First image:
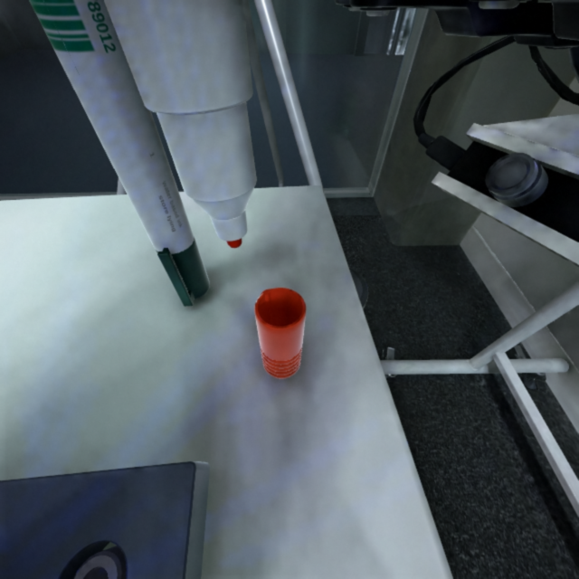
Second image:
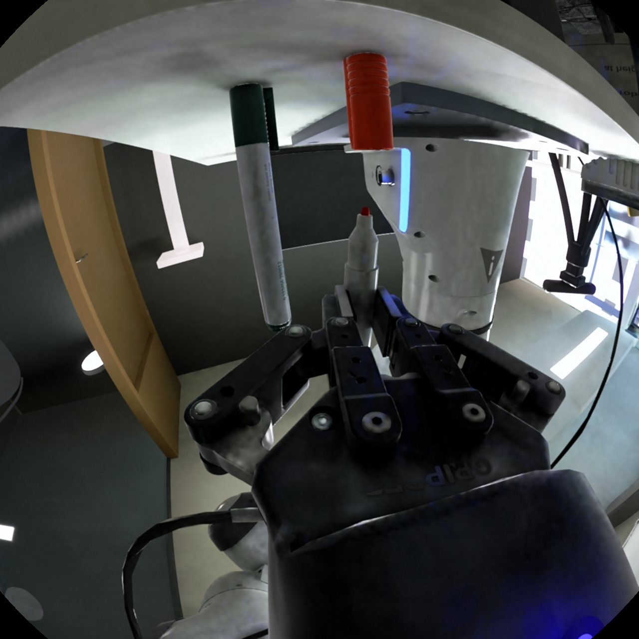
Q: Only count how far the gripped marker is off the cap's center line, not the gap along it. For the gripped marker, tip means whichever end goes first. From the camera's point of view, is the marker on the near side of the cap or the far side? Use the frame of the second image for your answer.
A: The far side.

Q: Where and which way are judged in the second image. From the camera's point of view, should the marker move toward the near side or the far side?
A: Toward the near side.

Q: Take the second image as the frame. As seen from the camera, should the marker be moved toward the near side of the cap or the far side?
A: near

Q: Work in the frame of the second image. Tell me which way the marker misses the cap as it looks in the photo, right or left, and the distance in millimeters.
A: Left, 5 millimeters

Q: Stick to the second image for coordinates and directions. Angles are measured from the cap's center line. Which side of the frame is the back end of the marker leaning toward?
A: Left

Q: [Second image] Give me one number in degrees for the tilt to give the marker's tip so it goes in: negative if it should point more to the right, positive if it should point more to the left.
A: +6°

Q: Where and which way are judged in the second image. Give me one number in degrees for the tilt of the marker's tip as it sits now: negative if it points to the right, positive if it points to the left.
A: -6°
